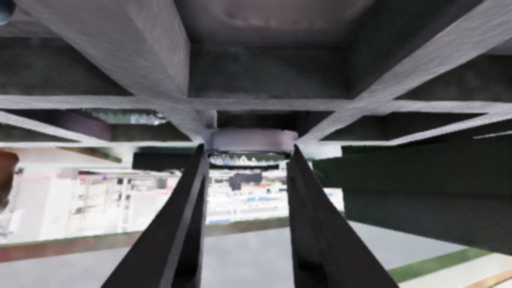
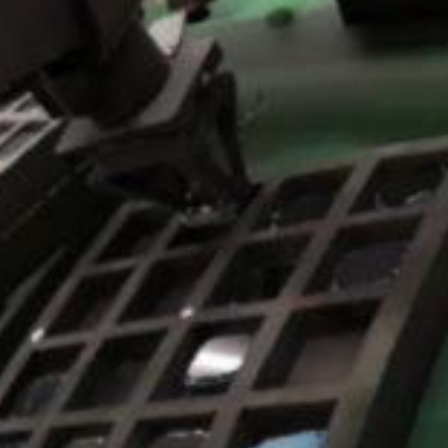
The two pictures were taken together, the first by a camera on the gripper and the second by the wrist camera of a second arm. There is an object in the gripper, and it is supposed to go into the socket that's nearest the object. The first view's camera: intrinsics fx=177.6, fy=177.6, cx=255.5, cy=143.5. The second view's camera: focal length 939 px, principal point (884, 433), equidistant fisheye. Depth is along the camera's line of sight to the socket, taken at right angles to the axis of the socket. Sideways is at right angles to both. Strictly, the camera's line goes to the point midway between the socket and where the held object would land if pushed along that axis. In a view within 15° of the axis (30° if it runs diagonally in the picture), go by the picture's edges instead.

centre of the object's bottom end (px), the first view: (248, 135)
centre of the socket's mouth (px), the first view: (260, 130)
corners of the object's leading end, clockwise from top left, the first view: (210, 124), (290, 126), (274, 144), (215, 143)
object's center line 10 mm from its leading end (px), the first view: (248, 153)
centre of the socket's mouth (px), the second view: (214, 215)
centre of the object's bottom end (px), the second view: (221, 209)
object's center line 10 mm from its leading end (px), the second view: (214, 197)
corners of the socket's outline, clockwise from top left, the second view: (201, 196), (267, 180), (229, 236), (162, 251)
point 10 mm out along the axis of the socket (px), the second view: (208, 202)
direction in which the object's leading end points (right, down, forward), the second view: [0.02, 0.60, 0.80]
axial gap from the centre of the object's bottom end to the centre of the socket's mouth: 0.3 cm
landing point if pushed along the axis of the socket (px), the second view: (223, 212)
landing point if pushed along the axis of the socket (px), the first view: (248, 130)
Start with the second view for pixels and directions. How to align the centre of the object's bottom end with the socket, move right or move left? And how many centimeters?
0.6 cm left
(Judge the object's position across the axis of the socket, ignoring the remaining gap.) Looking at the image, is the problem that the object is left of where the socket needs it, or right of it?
It's right of it.
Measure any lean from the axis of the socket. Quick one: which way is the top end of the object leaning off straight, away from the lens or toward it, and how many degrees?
Toward the lens, 3.3°
